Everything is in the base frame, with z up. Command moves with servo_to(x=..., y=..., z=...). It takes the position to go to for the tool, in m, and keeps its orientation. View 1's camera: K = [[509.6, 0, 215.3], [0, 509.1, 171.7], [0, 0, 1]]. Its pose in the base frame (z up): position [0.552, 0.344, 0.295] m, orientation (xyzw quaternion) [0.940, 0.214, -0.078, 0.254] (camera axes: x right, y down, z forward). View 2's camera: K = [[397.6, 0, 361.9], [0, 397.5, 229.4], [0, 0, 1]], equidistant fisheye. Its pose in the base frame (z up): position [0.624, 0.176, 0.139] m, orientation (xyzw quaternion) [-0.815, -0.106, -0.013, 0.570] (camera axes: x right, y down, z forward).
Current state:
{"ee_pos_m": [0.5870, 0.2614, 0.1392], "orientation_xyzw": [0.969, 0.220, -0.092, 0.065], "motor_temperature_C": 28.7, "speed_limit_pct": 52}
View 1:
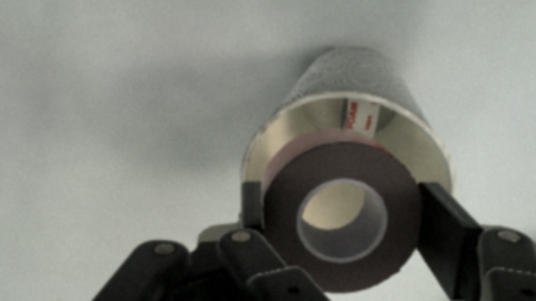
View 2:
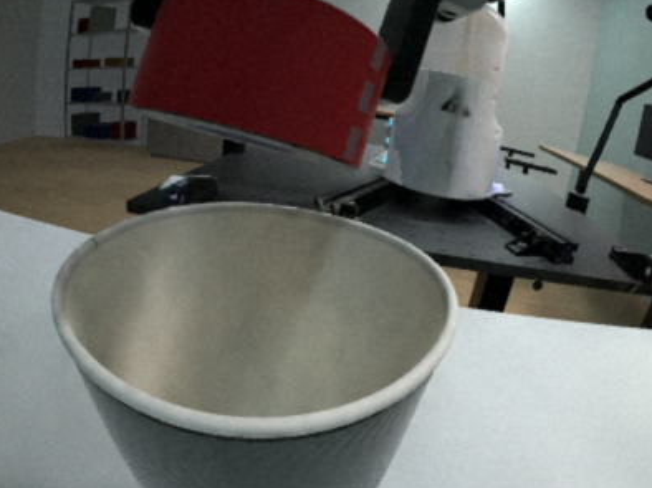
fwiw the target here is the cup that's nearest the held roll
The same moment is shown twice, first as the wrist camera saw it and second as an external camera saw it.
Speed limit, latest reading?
52%
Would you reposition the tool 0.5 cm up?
servo_to(x=0.5870, y=0.2614, z=0.1442)
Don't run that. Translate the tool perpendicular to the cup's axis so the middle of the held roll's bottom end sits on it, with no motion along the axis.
servo_to(x=0.5950, y=0.2537, z=0.1392)
